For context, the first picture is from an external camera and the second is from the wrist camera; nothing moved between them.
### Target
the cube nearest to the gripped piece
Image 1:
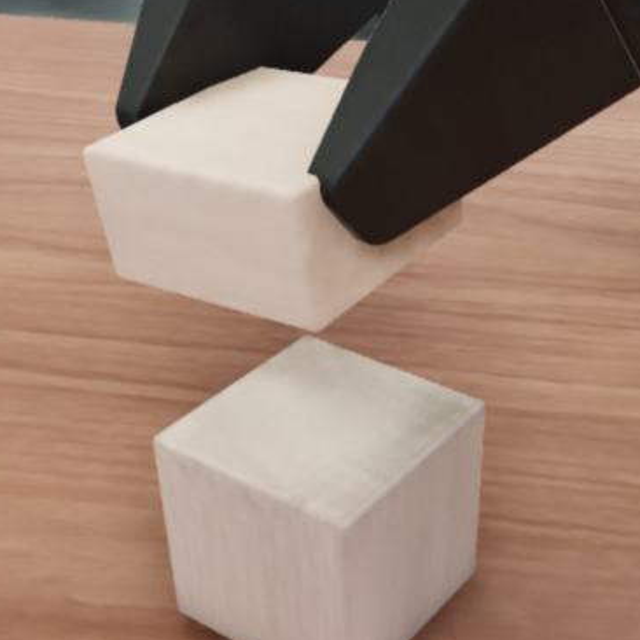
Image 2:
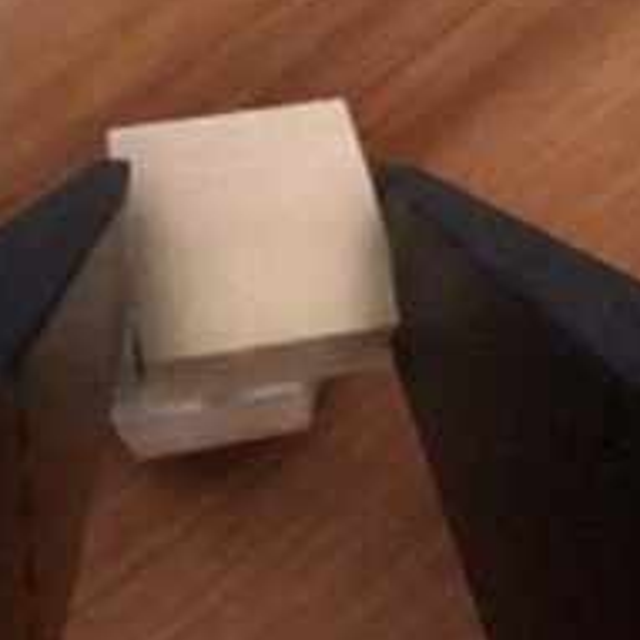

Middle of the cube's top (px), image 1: x=323, y=417
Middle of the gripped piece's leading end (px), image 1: x=294, y=250
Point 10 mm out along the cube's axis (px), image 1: x=320, y=346
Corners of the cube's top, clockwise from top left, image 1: x=148, y=434, x=308, y=329, x=489, y=400, x=343, y=527
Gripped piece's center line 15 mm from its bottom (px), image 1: x=272, y=124
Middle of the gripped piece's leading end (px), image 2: x=241, y=274
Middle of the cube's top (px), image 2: x=197, y=304
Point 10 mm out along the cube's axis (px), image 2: x=194, y=281
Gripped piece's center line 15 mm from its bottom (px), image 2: x=251, y=221
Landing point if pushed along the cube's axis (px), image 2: x=242, y=319
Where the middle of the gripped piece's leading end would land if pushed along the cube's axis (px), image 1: x=302, y=389
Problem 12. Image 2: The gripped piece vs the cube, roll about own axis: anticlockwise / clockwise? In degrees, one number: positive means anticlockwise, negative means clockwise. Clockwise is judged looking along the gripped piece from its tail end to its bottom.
1
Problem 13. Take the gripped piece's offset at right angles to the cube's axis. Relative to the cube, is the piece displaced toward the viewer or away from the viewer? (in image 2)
Toward the viewer
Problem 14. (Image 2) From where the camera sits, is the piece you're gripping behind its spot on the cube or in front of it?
In front
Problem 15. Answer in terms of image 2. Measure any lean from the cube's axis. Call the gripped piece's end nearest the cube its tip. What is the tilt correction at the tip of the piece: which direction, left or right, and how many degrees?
Right, 5°
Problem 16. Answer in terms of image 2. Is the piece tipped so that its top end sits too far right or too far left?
right
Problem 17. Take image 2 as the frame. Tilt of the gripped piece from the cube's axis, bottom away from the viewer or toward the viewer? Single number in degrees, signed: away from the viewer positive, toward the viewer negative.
-3
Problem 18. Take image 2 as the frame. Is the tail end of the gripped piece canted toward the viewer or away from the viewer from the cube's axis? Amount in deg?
Away, 3°
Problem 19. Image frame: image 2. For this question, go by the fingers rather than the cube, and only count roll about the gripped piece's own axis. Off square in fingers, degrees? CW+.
-10°
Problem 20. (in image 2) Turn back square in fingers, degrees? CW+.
+10°
